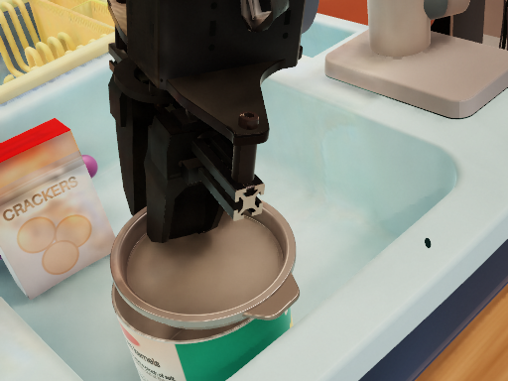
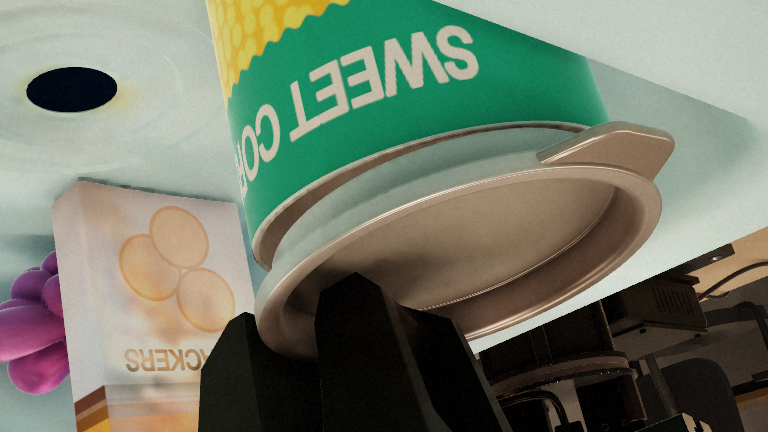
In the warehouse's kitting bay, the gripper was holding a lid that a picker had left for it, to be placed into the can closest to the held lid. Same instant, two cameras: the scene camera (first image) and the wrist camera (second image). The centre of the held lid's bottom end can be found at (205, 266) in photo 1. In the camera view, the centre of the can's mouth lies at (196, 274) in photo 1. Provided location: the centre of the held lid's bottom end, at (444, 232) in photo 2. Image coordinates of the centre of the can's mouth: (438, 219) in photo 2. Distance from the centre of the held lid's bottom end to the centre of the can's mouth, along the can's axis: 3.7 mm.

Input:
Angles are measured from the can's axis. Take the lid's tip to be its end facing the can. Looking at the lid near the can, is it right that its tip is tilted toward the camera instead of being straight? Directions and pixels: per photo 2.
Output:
No
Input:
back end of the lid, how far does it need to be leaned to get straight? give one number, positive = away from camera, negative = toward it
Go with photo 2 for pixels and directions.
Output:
+5°
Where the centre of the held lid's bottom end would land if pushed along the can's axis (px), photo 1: (207, 274)
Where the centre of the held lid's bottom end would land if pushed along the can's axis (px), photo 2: (438, 211)
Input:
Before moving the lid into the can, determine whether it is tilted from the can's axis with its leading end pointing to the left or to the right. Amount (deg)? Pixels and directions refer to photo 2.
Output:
Left, 3 degrees
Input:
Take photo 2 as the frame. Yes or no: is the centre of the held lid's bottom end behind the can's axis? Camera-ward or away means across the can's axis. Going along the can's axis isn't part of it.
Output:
No
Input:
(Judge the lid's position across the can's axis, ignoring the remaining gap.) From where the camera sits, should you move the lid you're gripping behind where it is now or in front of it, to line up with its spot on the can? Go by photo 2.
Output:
Behind
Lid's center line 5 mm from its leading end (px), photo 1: (203, 256)
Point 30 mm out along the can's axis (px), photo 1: (179, 207)
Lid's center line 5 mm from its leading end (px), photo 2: (454, 260)
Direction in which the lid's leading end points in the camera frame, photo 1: [0.05, 0.76, 0.64]
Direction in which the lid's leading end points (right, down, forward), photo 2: [-0.27, -0.86, 0.44]
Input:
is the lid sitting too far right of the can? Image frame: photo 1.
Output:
yes
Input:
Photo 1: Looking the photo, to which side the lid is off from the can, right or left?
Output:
Right
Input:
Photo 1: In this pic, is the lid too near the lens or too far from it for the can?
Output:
Too near
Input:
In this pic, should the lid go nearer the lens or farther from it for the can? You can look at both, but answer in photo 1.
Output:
Farther
